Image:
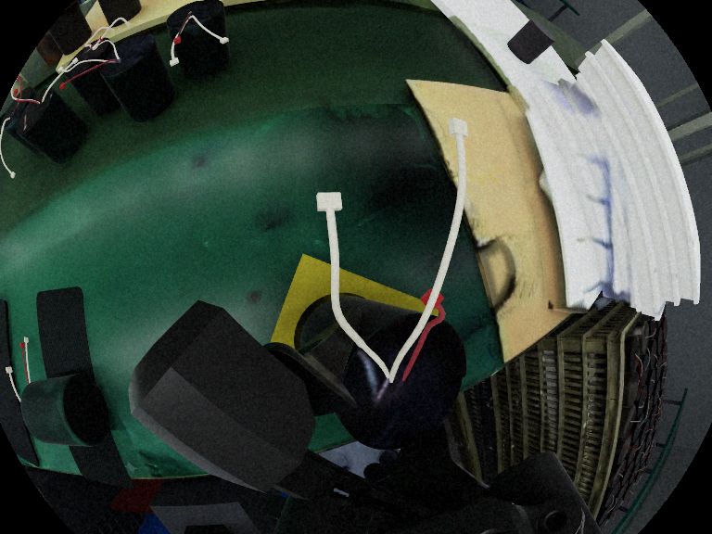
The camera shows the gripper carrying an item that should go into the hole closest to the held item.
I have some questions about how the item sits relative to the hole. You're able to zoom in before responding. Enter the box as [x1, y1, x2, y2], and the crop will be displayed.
[240, 260, 490, 510]
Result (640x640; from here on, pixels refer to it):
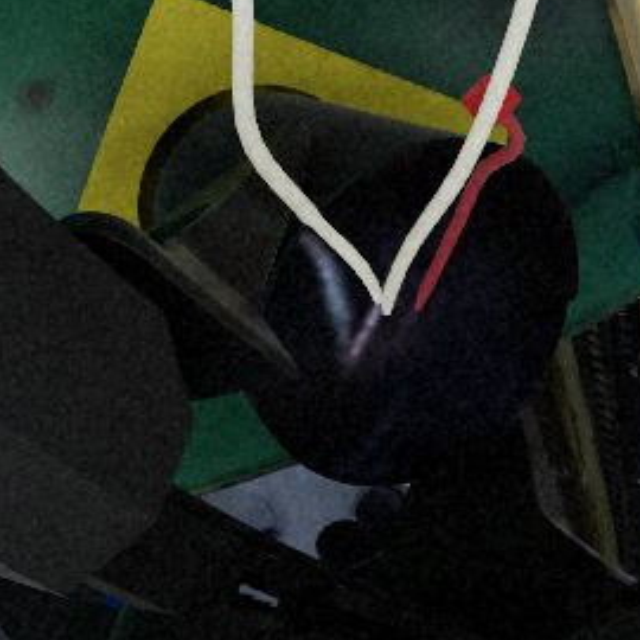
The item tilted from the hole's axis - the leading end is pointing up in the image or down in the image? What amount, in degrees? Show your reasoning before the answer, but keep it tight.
Leading end at [269, 210]
50 mm back along its center line: [334, 257]
If it were straight, that would be at [310, 241]
The difference has a component of 17.7 px down in the image
At about 3.81 px/mm, that's 17.7 / 3.81 = 4.6 mm
Its tail end leans asin(4.6 / 50) = 5° that way, so its leading end points up in the image
=> Up, 5°
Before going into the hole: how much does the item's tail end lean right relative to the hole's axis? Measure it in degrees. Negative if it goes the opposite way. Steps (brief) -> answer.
Leading end at [269, 210]
50 mm back along its center line: [334, 257]
If it were straight, that would be at [310, 241]
The difference has a component of 24.8 px right
At about 3.82 px/mm, that's 24.8 / 3.82 = 6.5 mm
Its tail end leans asin(6.5 / 50) = 7° that way, so its leading end points left
=> 7
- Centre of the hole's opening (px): [263, 208]
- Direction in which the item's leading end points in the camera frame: [-0.37, 0.02, 0.93]
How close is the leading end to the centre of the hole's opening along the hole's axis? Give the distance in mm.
Hard to tell from nearly end-on: about 0 to 22 mm. A look from the side would settle it.
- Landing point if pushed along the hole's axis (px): [264, 207]
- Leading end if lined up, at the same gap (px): [268, 212]
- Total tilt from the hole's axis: 9°
